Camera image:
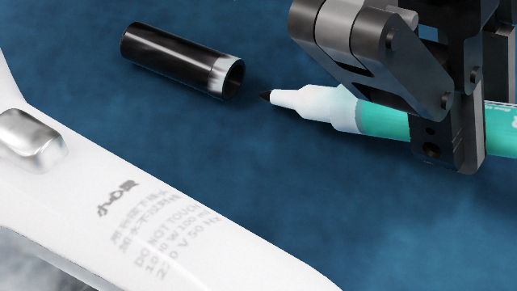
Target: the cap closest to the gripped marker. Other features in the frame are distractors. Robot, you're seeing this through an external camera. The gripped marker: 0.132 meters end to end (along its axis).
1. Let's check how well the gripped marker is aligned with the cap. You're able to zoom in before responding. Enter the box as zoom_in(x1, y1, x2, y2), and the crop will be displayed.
zoom_in(200, 30, 340, 170)
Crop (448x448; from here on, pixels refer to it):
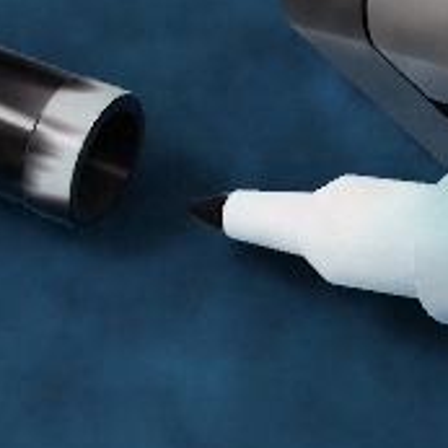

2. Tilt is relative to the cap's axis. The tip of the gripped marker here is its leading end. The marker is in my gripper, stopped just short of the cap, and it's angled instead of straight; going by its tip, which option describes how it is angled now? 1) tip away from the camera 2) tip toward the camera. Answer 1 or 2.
1

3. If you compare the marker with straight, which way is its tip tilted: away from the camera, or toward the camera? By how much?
Away from the camera, 15 degrees

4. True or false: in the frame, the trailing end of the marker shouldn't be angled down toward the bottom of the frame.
False

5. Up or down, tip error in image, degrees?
Down 11°

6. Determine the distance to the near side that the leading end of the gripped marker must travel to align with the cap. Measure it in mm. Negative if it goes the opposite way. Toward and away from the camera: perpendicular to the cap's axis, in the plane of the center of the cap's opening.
1.9

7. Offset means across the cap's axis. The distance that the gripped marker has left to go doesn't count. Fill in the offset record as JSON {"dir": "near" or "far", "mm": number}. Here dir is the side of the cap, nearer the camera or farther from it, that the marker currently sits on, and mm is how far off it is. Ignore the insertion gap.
{"dir": "far", "mm": 1.9}
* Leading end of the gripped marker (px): [192, 208]
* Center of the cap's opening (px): [108, 162]
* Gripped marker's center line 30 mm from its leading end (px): [422, 241]
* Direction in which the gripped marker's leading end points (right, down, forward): [-0.80, -0.14, 0.59]
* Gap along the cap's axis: 10.5 mm
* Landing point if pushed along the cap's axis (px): [110, 175]
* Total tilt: 18°
